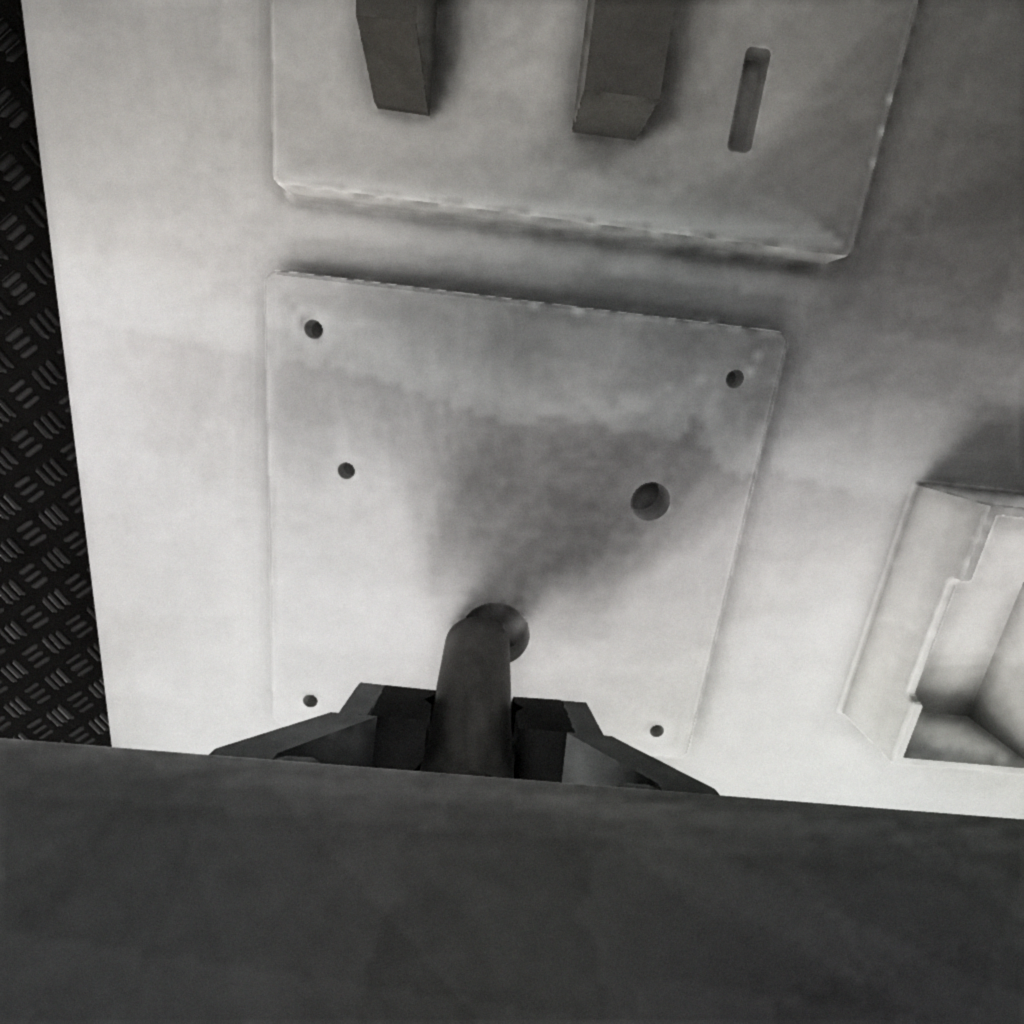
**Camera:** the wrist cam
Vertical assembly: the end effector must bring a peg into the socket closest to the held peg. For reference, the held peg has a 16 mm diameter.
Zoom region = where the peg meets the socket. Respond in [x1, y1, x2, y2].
[380, 570, 630, 820]
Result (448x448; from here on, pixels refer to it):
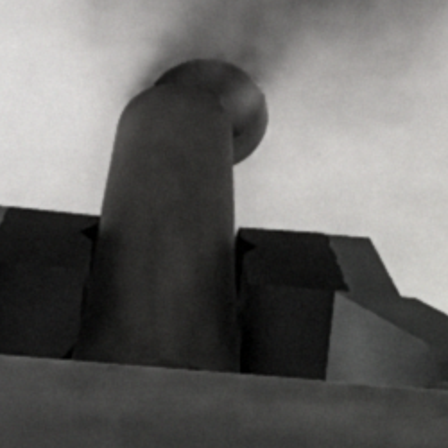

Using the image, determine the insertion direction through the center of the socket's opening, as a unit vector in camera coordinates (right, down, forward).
[-0.01, -0.27, 0.96]

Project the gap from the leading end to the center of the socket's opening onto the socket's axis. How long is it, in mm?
0.7 mm

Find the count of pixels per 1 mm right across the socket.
7.2

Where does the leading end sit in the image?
[174, 133]

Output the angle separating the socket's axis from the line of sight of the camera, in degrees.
29 deg

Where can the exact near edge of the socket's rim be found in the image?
[210, 59]

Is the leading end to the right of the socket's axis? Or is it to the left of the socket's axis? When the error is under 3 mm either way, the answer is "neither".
left

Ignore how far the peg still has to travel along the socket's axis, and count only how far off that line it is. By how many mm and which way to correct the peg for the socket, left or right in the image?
4.2 mm right

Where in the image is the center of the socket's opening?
[206, 116]

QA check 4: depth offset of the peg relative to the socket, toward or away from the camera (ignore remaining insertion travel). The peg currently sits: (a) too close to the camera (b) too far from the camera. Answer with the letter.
b

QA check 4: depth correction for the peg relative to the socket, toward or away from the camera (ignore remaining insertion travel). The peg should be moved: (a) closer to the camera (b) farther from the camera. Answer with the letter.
a

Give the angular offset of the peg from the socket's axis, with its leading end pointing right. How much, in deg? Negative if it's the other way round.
-1

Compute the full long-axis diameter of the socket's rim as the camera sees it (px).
124 px

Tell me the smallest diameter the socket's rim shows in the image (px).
111 px

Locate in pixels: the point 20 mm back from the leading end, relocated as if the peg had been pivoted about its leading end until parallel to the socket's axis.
[165, 222]

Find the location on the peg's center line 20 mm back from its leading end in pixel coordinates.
[167, 225]

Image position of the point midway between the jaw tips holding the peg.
[162, 281]

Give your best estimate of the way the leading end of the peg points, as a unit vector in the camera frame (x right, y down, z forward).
[-0.02, -0.29, 0.96]

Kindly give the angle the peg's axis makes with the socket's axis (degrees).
1 deg
